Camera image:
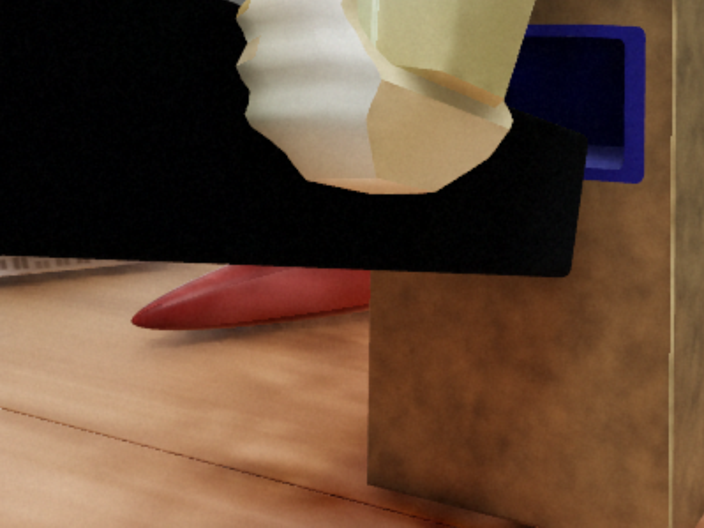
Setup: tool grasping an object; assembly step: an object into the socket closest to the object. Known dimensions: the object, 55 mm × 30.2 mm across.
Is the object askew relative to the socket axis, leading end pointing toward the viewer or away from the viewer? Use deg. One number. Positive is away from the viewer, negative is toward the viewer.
4

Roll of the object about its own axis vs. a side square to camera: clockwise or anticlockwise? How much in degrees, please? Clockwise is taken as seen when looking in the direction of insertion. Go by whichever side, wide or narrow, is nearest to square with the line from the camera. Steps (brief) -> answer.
Across its leading end, its midline runs from (461, 264) to (484, 129)
Square to the camera, that would run from (457, 263) to (488, 130)
So it's rolled about 4° anticlockwise
So: 4° anticlockwise

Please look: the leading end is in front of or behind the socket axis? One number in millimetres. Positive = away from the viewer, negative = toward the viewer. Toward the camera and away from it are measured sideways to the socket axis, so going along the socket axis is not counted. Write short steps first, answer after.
Leading end at (473, 195), socket at (521, 99)
Gap along the axis ≈ 19.0 mm
Pushed straight in, it lands at (519, 182)
Its miss has a component of 16.2 px away from the viewer
Scale that way ≈ 3.52 px/mm
Offset = 16.2 / 3.52 = 4.6 mm
So: 4.6

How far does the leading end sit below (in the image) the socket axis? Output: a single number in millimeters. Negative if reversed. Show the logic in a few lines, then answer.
Leading end at (473, 195), socket at (521, 99)
Gap along the axis ≈ 19.0 mm
Pushed straight in, it lands at (519, 182)
Its miss has a component of 81.2 px toward the bottom of the picture
Scale that way ≈ 4.12 px/mm
Offset = 81.2 / 4.12 = 19.7 mm
So: 19.7

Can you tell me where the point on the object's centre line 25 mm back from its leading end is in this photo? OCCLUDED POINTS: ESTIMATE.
(402, 182)

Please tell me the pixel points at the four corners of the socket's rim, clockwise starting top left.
(428, 35), (625, 36), (623, 170), (426, 156)

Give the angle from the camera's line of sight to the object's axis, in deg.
34

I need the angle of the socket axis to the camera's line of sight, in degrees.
32
